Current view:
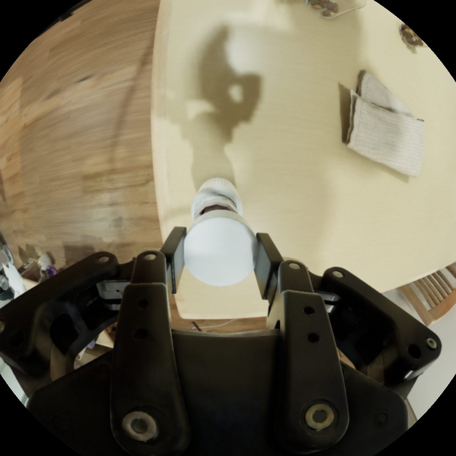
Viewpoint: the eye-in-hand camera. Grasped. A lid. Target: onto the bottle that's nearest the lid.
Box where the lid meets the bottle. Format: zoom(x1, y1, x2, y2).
zoom(170, 180, 290, 300)
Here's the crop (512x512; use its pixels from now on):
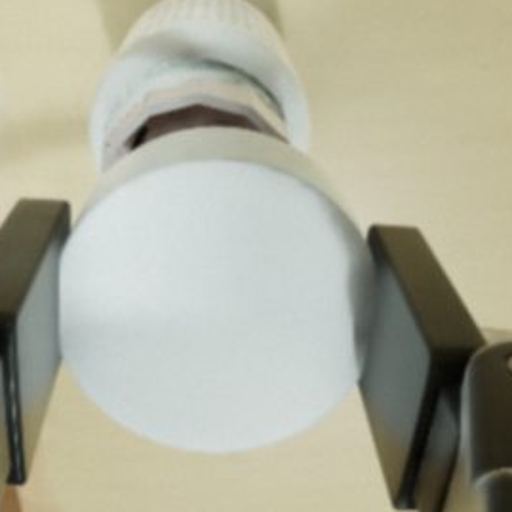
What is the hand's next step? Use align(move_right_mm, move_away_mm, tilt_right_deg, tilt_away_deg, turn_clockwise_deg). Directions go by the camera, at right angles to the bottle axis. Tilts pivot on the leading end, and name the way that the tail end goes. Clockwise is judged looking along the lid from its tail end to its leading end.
align(-3.2, -0.1, 1, 4, 0)
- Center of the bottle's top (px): x=199, y=192
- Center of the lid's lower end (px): x=216, y=269
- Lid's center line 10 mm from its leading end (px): x=216, y=298
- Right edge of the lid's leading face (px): x=362, y=272
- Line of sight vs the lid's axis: 23.2 deg
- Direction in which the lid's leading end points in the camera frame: [-0.03, -0.32, 0.95]
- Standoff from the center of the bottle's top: 30.7 mm
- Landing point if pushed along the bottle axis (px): x=216, y=193
